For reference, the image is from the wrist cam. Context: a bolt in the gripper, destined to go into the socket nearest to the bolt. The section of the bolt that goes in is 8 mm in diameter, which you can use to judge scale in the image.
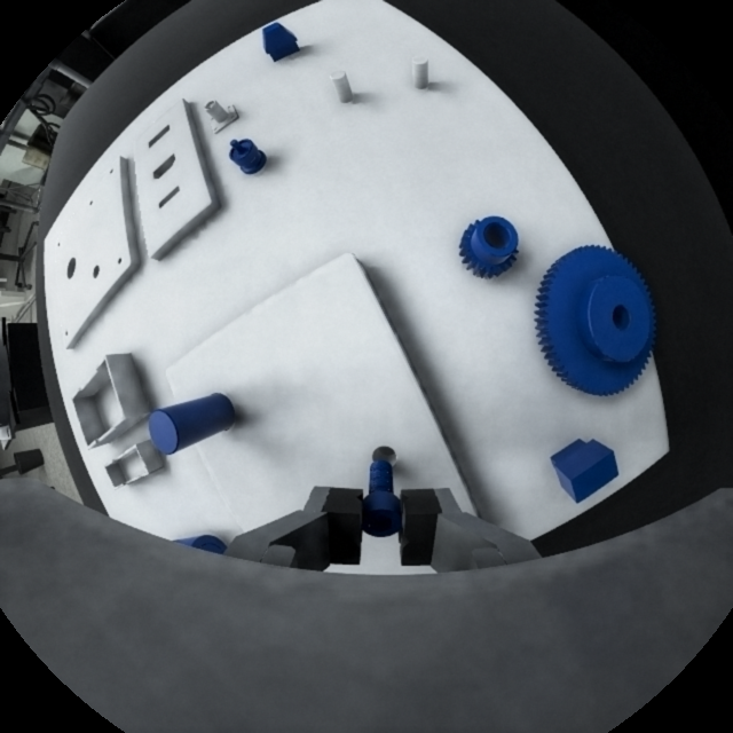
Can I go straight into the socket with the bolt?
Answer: Not yet. Swing the bolt's tail end 9.8 deg left and 10.5 deg toward the camera, pivoting on its leading end. Shift the bolt 0.0025 m toward the camera. Then slide it straight in.
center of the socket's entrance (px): [384, 457]
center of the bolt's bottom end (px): [381, 468]
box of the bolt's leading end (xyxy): [370, 459, 392, 476]
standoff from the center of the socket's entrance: 0.0046 m
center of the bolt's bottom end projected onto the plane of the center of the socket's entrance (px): [382, 463]
